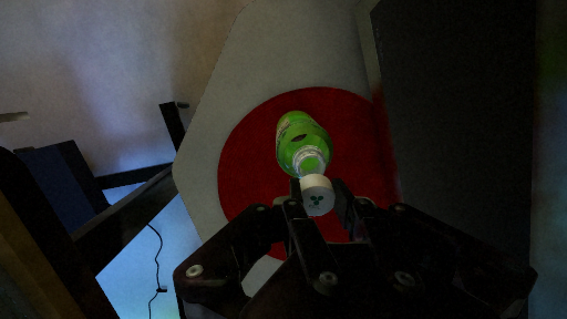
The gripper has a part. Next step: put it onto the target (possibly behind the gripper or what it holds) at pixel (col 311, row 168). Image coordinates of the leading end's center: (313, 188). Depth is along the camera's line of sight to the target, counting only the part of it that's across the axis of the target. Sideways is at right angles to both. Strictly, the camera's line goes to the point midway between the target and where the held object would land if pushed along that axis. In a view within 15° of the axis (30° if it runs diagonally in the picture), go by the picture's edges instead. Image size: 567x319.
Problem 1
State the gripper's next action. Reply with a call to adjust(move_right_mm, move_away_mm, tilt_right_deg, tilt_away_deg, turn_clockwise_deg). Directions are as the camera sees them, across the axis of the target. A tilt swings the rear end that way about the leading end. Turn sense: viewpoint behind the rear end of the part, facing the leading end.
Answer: adjust(4.5, -9.1, 3, -9, 0)
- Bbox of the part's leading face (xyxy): [295, 172, 331, 202]
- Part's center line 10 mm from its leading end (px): (315, 195)
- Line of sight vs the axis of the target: 22°
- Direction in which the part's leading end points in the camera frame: [-0.02, -0.47, 0.88]
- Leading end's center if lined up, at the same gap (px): (315, 177)
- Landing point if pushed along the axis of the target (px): (310, 179)
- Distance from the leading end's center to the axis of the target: 10.1 mm
